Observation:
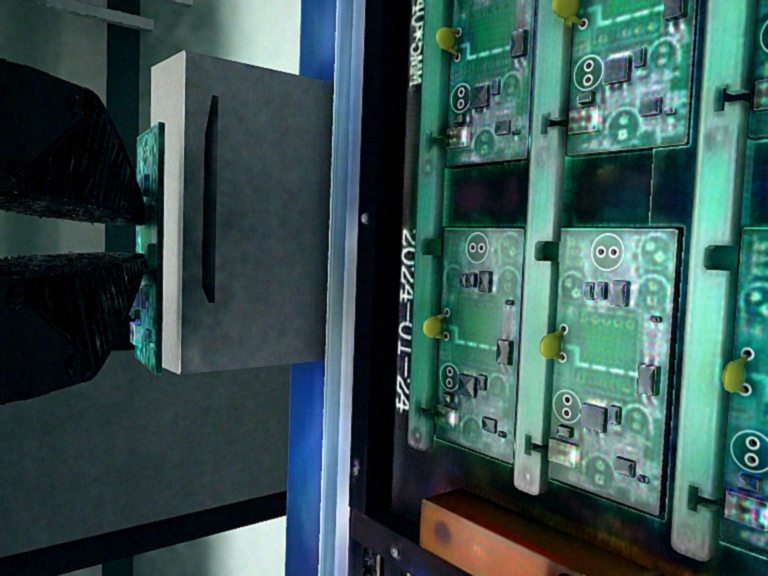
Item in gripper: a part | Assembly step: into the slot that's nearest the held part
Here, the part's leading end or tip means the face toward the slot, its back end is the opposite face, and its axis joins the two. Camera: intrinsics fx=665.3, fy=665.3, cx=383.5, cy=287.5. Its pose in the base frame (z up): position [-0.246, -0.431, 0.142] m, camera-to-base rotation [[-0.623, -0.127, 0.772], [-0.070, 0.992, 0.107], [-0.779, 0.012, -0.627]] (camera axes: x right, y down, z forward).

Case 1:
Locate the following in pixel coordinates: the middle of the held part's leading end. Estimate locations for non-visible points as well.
(135,248)

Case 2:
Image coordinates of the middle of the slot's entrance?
(209,199)

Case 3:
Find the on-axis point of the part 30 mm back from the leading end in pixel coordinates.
(155,249)

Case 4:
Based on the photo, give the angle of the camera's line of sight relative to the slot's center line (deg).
24°

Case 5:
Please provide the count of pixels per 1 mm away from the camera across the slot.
2.9

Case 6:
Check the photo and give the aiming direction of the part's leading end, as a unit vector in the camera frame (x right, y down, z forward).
[-0.50, -0.07, 0.86]

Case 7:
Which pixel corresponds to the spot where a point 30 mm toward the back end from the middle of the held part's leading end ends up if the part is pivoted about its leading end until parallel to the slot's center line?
(173,251)

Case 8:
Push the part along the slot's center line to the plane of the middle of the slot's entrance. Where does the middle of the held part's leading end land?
(133,248)

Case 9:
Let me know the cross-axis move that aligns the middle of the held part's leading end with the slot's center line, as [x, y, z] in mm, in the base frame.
[0.9, -16.3, -24.4]

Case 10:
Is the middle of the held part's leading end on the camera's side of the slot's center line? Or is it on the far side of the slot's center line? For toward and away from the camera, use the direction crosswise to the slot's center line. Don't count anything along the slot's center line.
Camera's side

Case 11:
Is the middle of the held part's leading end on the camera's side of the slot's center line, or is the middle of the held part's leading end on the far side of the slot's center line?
Camera's side

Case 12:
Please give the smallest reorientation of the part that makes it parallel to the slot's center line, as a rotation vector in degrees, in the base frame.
[1, -9, 0]

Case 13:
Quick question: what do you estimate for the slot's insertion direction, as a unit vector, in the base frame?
[1.00, 0.06, 0.00]

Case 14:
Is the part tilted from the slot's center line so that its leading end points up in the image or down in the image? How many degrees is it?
Down, 1°

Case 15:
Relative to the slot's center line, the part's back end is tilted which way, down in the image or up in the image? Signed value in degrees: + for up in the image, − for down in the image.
+1

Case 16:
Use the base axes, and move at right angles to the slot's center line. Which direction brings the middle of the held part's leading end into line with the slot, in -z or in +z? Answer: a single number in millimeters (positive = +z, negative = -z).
-24.4

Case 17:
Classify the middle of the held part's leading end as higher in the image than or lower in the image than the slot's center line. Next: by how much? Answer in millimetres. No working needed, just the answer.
Lower, 14.8 mm

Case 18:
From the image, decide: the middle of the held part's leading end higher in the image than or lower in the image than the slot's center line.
Lower

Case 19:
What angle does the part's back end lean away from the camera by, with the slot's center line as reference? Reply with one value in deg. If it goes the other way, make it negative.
-9

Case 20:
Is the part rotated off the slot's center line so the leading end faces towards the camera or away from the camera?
Away

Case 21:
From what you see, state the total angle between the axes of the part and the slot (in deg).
9°
